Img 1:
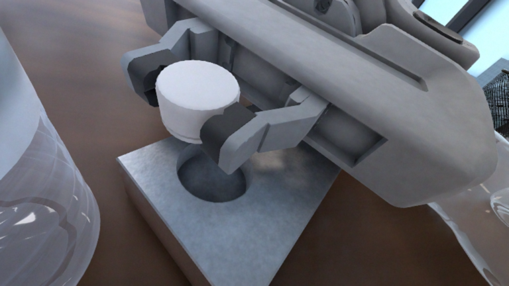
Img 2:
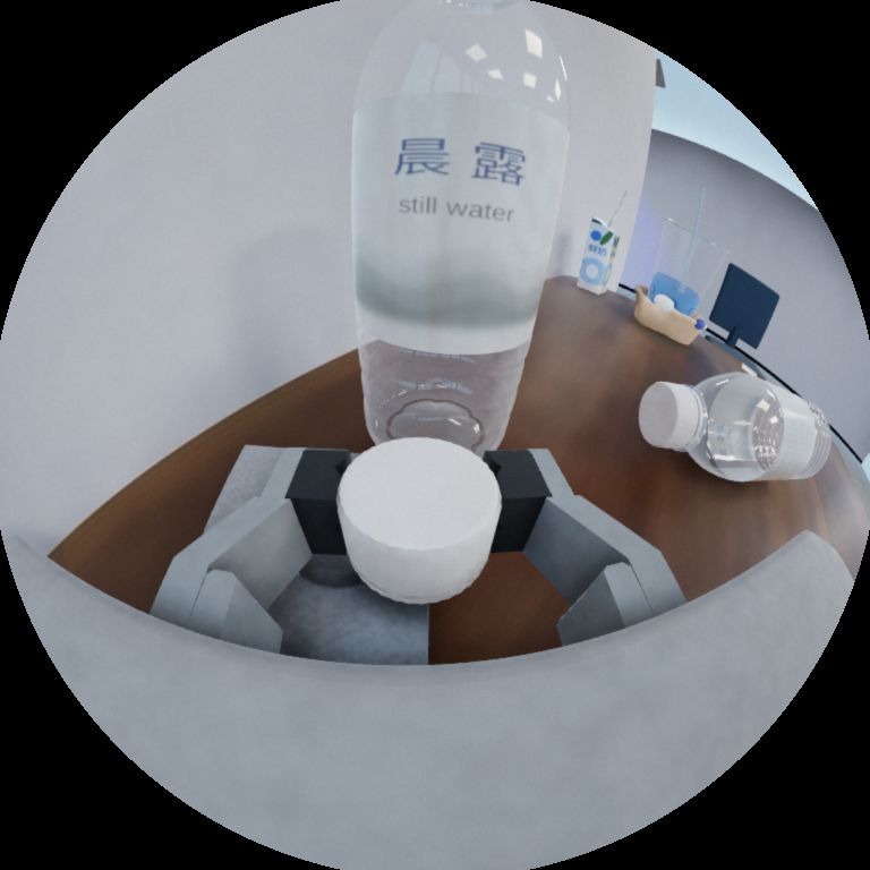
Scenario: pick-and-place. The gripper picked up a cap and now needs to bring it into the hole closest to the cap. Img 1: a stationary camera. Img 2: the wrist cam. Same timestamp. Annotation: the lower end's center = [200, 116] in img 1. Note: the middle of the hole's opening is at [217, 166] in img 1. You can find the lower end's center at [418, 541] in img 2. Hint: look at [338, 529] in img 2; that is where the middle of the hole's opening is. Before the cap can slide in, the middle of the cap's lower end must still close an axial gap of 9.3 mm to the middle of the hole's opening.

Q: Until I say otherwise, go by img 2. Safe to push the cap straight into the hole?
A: No. Swing the cap's rear end 2 degrees left and 10 degrees closer to the camera, pivoting on its lower end. Shift the cap 18 mm left and 13 mm farther from the camera. Then push it straight in.
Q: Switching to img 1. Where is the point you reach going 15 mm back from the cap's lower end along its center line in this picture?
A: [200, 89]
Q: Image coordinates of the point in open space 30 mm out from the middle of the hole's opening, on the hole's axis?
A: [235, 111]
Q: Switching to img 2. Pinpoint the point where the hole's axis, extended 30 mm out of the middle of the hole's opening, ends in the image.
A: [309, 452]
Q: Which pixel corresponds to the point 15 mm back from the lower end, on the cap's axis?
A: [419, 494]
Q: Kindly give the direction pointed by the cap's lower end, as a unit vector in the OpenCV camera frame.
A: [-0.05, 0.82, 0.57]
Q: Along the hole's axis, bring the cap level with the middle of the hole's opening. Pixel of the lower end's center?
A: [417, 557]
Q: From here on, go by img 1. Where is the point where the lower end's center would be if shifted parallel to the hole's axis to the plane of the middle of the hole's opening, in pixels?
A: [198, 130]
